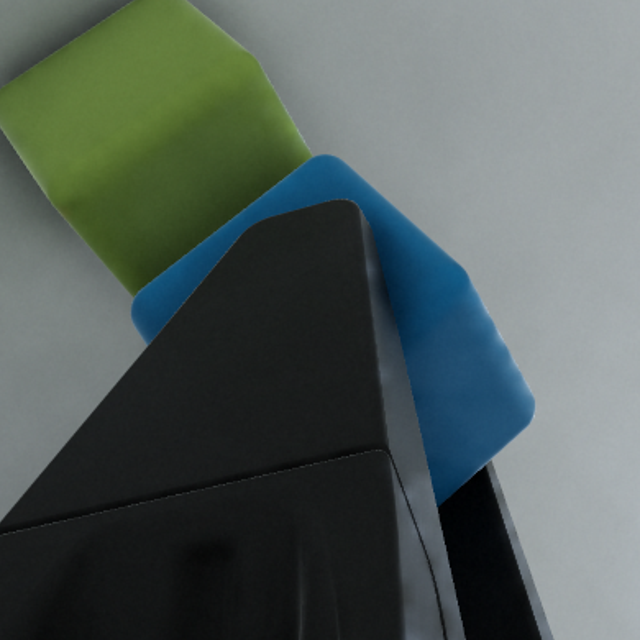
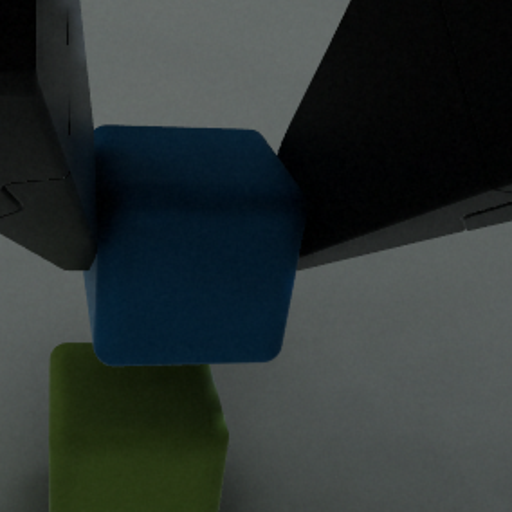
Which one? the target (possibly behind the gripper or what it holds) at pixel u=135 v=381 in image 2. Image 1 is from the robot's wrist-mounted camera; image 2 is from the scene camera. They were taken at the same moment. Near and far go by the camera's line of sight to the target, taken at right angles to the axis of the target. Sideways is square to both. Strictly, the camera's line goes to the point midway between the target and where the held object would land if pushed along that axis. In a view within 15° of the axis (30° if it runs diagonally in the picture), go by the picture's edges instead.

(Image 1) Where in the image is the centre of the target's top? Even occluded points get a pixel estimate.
(214,207)
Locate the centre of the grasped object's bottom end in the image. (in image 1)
(278,290)
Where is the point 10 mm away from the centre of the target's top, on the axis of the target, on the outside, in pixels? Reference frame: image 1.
(253,251)
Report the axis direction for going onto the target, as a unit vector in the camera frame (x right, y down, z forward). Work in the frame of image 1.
[-0.58, -0.46, 0.68]
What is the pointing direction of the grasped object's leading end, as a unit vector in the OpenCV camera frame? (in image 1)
[-0.57, -0.47, 0.67]
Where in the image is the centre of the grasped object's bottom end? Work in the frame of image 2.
(175,321)
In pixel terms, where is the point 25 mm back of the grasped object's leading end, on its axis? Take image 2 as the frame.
(192,164)
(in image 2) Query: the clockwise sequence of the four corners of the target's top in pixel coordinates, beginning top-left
(53,338), (203,337), (229,430), (53,434)
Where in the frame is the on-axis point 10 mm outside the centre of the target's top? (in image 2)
(138,327)
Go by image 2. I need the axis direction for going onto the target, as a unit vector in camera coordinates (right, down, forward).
[-0.08, 0.85, 0.53]
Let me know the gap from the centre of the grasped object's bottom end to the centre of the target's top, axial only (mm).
11.2 mm
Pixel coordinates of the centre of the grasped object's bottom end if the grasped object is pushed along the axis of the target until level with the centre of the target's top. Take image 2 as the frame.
(170,382)
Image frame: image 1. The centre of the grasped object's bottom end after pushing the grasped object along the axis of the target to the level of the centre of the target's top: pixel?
(234,239)
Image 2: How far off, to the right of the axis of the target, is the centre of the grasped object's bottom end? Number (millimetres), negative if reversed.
5.5
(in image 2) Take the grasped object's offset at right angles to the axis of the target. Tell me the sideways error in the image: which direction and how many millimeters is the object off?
Right, 5.5 mm
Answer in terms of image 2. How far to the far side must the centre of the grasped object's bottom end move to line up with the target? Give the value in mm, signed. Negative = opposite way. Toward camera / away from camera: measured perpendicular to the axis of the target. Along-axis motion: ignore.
-0.5
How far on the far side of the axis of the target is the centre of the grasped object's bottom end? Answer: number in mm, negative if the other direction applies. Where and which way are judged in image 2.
0.5
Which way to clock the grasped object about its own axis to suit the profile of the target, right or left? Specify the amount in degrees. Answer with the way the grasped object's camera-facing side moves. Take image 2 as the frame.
Left, 2°
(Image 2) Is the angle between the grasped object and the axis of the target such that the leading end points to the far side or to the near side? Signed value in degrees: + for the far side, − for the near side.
0
